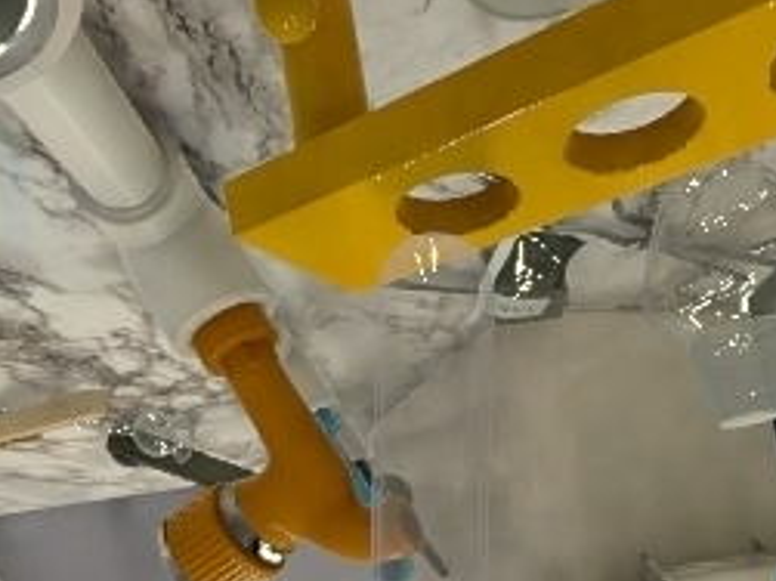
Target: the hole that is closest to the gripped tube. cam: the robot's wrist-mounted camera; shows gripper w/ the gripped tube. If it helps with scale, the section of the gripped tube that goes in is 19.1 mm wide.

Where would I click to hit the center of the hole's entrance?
[458, 207]
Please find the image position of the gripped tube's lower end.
[437, 238]
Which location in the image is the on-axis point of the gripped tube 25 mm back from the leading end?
[433, 388]
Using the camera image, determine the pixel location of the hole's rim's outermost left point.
[395, 218]
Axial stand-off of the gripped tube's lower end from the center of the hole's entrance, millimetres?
8 mm
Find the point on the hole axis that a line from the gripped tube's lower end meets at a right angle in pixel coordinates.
[465, 251]
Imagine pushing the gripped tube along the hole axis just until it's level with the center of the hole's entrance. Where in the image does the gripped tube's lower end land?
[430, 192]
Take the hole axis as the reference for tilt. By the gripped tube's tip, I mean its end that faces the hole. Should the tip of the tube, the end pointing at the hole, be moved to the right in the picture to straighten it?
No
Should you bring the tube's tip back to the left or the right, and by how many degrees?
The left, 10.9°
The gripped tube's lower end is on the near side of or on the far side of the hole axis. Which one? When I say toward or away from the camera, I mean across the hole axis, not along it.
Near side
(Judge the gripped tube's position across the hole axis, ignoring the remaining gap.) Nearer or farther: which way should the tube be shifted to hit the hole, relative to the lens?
Farther
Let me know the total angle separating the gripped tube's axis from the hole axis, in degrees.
10.9
